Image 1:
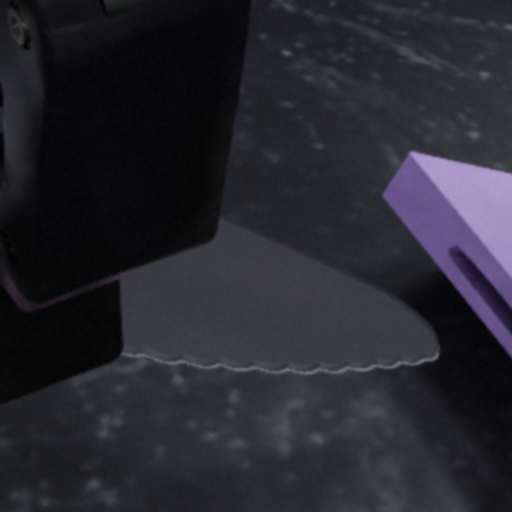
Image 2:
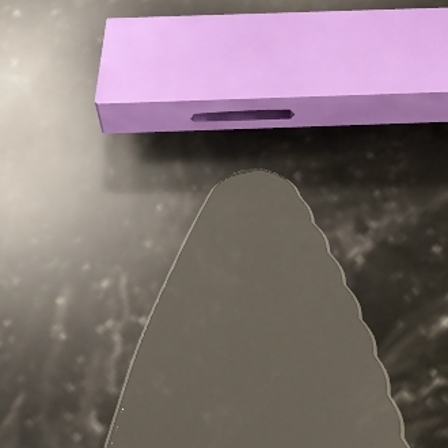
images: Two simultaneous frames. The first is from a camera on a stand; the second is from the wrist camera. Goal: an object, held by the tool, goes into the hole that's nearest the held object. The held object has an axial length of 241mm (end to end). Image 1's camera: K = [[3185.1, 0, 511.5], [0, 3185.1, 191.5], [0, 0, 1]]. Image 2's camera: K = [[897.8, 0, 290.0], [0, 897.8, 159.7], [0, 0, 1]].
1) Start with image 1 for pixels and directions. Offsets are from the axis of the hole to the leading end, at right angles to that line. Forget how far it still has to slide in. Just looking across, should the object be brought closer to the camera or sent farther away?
closer

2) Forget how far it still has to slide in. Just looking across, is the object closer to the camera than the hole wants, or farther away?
farther away

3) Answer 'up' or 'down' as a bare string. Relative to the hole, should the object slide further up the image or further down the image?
up

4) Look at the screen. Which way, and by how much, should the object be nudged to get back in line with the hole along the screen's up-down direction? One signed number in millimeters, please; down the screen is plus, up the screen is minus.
-8.3 mm
